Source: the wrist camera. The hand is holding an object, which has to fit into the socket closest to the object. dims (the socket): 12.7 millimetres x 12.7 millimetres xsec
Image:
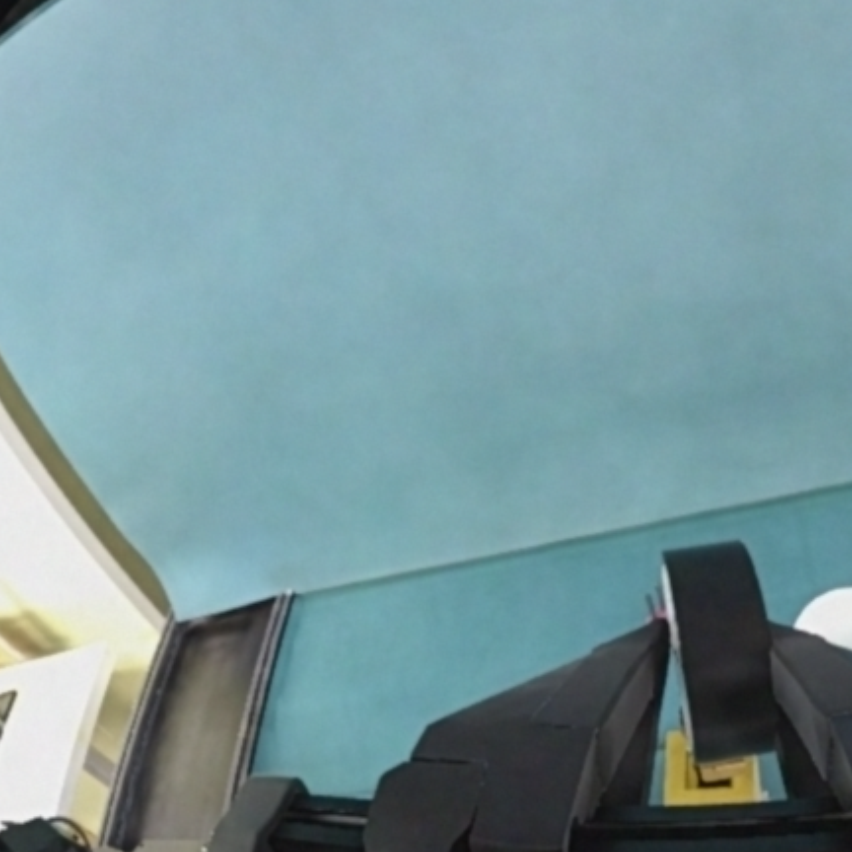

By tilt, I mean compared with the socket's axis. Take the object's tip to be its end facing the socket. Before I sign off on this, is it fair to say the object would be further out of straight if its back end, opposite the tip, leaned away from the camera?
Yes
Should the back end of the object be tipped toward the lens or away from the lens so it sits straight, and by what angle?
Toward the lens, 4°
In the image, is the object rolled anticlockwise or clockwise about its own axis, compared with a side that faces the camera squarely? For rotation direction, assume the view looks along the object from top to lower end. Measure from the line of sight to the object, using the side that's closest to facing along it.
anticlockwise
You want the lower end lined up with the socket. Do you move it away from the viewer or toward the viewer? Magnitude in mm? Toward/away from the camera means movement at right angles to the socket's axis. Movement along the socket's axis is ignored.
away, 2.3 mm
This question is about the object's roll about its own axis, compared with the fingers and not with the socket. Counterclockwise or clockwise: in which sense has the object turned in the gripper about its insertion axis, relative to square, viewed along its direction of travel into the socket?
Counterclockwise
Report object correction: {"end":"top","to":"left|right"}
{"end":"top","to":"left"}
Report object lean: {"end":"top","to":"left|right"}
{"end":"top","to":"right"}
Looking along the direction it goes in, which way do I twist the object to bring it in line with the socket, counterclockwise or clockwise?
Twist it 11° clockwise.
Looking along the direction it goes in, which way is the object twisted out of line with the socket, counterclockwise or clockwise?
It's twisted 11° counterclockwise out of line.
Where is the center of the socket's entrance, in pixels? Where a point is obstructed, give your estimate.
(709, 767)
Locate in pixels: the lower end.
(720, 764)
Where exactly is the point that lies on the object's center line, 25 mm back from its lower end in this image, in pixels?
(718, 715)
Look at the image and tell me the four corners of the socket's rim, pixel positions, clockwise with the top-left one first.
(688, 749), (731, 747), (731, 786), (686, 788)
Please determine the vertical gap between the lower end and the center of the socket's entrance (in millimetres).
5.3 mm
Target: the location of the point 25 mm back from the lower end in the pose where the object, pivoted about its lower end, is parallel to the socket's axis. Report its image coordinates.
(711, 722)
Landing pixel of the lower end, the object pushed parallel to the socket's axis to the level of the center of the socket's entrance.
(722, 771)
